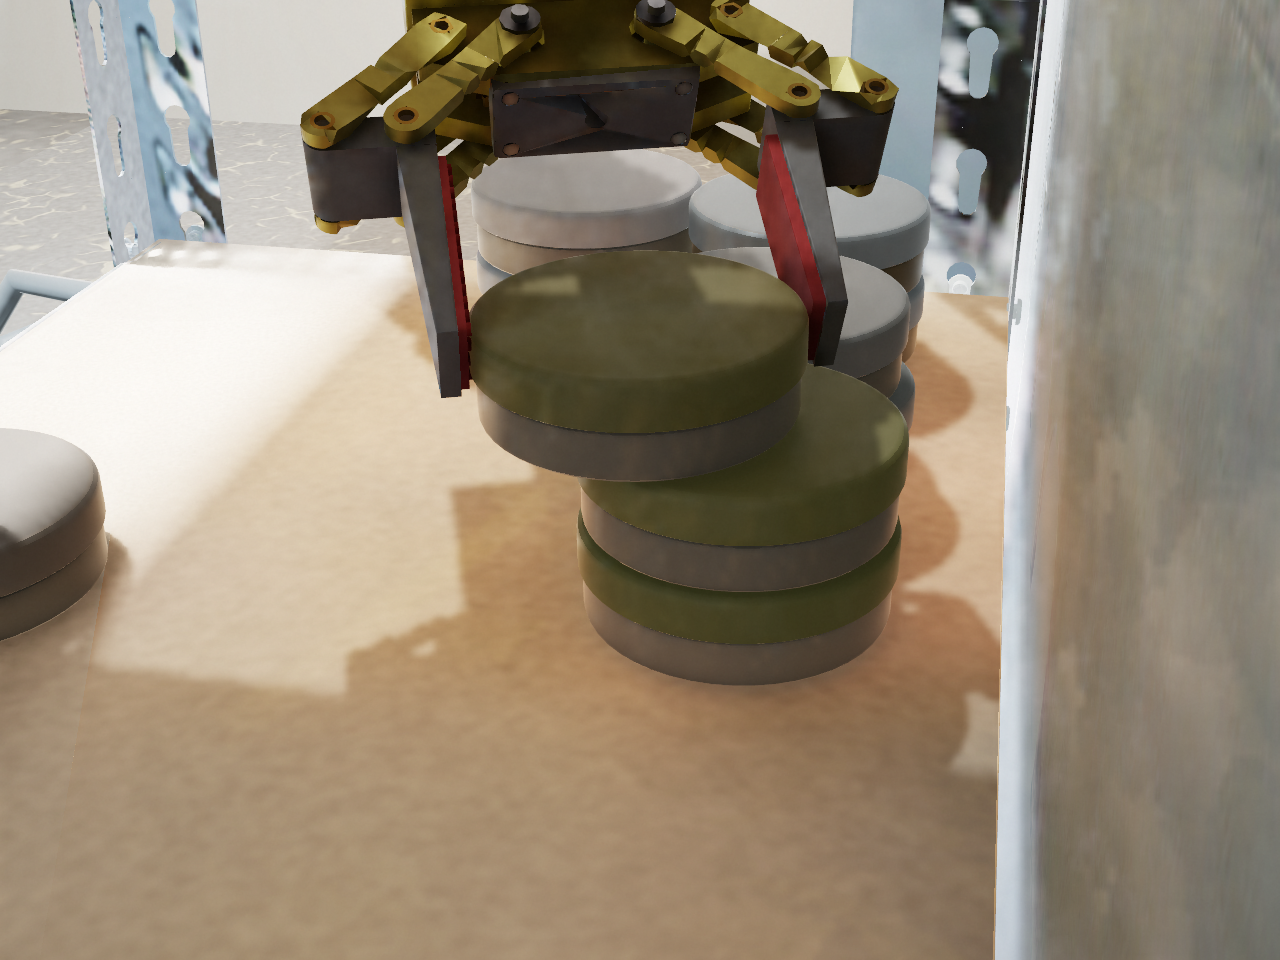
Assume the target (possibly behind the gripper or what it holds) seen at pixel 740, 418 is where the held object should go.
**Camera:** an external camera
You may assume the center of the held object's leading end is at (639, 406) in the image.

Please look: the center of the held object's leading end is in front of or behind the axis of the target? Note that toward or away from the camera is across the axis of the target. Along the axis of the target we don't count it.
Behind

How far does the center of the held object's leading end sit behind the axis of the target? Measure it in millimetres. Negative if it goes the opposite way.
3.4

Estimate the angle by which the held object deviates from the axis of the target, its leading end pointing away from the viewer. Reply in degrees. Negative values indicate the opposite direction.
1.3

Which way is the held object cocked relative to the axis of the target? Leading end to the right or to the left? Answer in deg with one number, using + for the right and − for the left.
0.8

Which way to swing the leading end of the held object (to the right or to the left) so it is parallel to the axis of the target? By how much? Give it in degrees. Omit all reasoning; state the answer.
Left, 0.8°

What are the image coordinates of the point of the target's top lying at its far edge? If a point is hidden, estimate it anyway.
(737, 353)

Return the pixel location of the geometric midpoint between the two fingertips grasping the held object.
(648, 379)

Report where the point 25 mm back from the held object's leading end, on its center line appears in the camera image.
(637, 309)

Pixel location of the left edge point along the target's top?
(575, 417)

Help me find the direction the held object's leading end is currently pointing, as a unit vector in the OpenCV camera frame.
[0.02, 0.87, 0.49]

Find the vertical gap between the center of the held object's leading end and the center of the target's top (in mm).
1.3 mm

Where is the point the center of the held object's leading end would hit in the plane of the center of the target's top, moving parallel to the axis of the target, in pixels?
(639, 411)

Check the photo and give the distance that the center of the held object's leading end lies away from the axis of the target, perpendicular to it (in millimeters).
24.3 mm
